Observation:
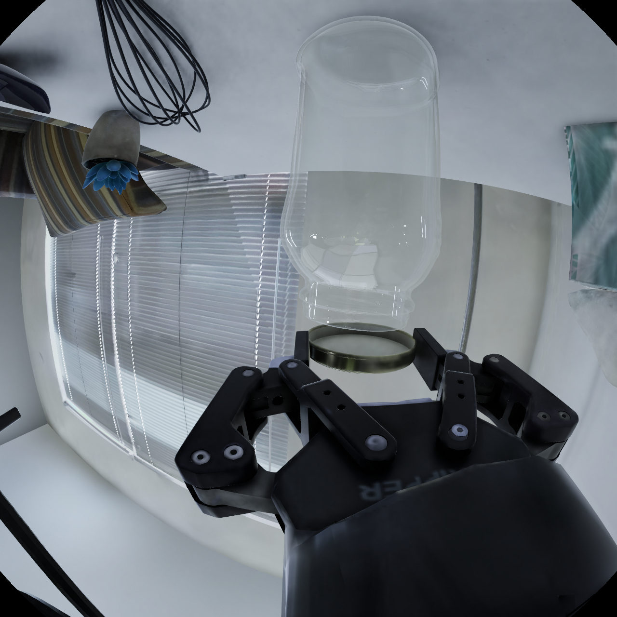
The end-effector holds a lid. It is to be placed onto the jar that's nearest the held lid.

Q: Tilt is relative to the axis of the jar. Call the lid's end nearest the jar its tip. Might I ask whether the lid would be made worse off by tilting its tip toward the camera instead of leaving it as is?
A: Yes
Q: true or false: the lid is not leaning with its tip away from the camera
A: true
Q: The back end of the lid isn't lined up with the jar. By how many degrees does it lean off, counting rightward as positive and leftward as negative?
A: +3°
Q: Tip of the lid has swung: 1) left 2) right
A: 1
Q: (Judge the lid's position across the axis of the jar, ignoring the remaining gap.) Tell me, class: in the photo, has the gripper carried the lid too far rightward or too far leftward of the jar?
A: It has carried it too far rightward.
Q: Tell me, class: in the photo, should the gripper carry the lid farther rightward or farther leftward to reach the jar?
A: It should carry it farther leftward.
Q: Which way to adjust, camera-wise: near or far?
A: Near.
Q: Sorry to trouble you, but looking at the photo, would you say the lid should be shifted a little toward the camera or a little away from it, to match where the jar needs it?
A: toward
